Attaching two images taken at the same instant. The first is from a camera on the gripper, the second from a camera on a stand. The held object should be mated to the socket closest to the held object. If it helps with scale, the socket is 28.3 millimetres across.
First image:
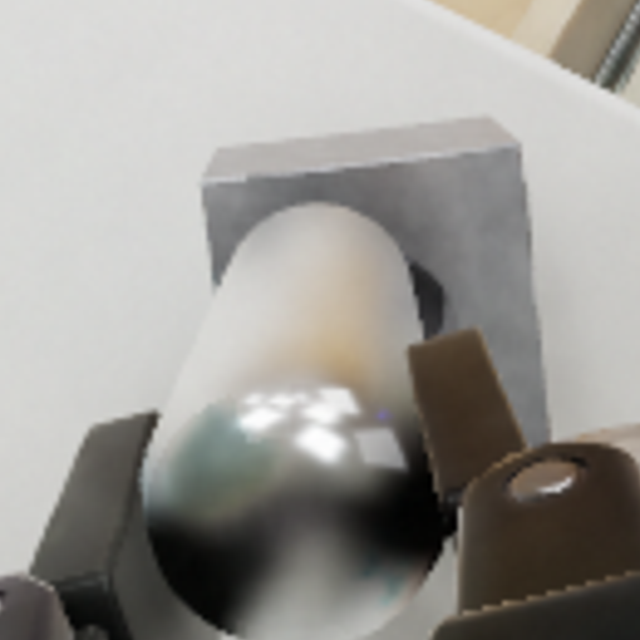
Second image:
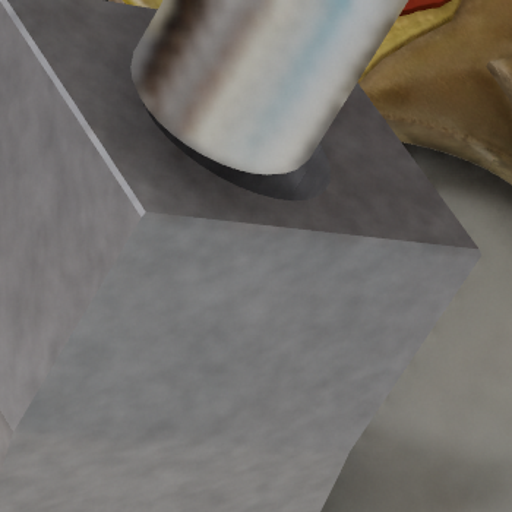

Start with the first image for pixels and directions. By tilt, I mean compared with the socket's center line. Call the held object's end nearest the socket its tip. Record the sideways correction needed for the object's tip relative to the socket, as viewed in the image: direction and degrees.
Left, 2°
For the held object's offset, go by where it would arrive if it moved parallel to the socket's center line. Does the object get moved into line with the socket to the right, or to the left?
right
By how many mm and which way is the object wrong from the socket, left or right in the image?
6.3 mm left
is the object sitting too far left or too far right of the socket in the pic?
too far left
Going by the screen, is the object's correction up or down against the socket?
The correction is down on the screen.
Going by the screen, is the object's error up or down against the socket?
The error is up on the screen.
